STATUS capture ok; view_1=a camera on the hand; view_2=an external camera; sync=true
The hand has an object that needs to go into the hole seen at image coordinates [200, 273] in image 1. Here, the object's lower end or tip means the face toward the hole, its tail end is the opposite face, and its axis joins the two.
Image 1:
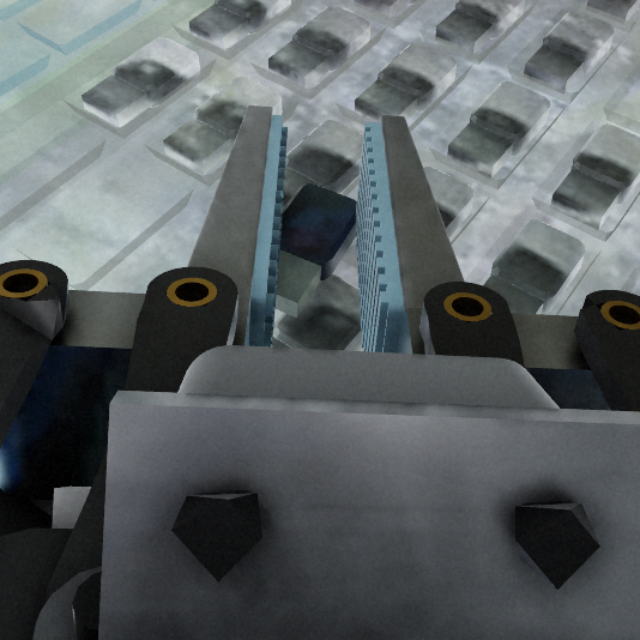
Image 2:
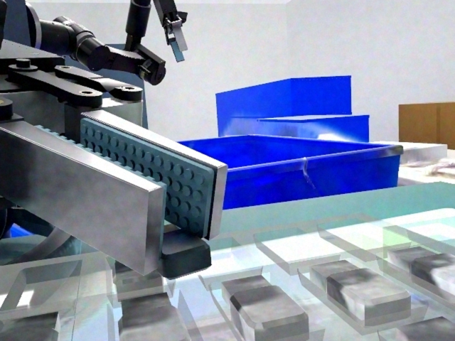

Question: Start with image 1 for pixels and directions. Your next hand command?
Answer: Tilt the object's tail end 4 degrees left, pivoting on its lower end. Roll it 11 degrees clockwise, as seen from its tail end. Shift the object 20.5 mm left and 3.7 mm away from the camera. Then slide it straight in.

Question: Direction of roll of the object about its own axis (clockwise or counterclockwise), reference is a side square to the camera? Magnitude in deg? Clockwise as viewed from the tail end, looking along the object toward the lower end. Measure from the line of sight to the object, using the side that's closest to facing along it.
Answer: 24 degrees clockwise

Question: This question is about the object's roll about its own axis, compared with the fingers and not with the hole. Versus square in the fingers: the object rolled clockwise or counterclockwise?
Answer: clockwise
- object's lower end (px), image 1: (302, 259)
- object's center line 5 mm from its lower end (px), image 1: (303, 242)
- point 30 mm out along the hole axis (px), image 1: (183, 168)
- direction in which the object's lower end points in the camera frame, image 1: [-0.10, 0.71, 0.69]
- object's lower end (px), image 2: (172, 258)
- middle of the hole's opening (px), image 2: (219, 255)
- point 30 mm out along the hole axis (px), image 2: (213, 167)
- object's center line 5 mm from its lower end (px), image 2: (170, 242)
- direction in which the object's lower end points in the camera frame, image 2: [0.09, 0.98, 0.20]
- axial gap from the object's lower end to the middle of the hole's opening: 5.5 mm
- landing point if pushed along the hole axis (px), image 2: (174, 276)
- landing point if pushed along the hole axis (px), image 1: (303, 276)

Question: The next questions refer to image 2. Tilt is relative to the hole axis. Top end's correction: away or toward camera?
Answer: away
